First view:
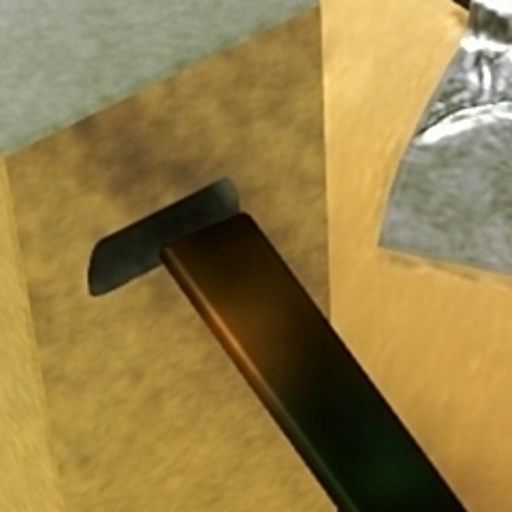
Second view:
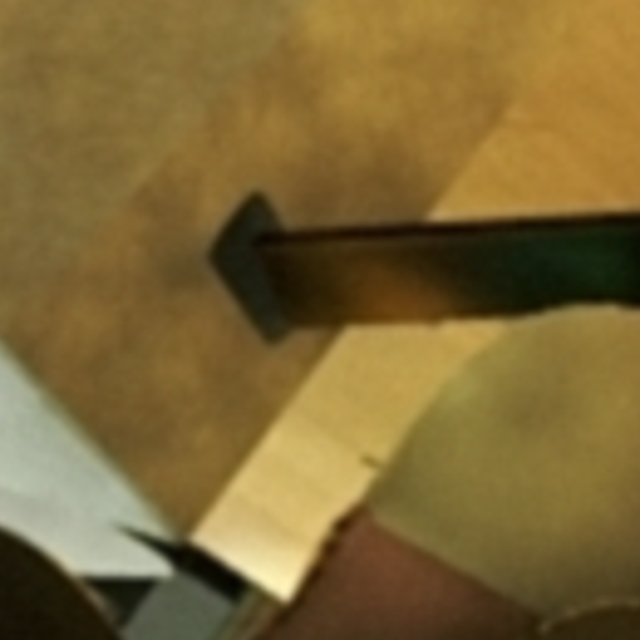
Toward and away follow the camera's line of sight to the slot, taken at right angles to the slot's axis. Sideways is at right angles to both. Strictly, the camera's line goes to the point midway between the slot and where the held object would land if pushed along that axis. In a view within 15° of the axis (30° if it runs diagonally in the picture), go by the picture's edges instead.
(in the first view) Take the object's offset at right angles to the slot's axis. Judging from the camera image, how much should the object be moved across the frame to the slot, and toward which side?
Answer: 2 mm toward the left
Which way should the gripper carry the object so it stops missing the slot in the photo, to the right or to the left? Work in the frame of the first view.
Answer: It should carry it to the left.
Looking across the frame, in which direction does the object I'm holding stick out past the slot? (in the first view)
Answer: To the right.
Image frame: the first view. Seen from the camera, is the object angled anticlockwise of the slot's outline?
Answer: No
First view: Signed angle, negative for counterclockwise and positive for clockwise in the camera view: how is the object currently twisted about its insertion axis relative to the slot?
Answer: 13°
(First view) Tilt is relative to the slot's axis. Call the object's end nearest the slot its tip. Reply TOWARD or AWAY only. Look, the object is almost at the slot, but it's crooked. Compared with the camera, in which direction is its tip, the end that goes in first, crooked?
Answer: TOWARD
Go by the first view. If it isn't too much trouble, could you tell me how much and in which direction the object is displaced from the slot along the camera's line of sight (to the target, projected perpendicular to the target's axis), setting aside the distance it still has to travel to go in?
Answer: 1 mm toward the camera
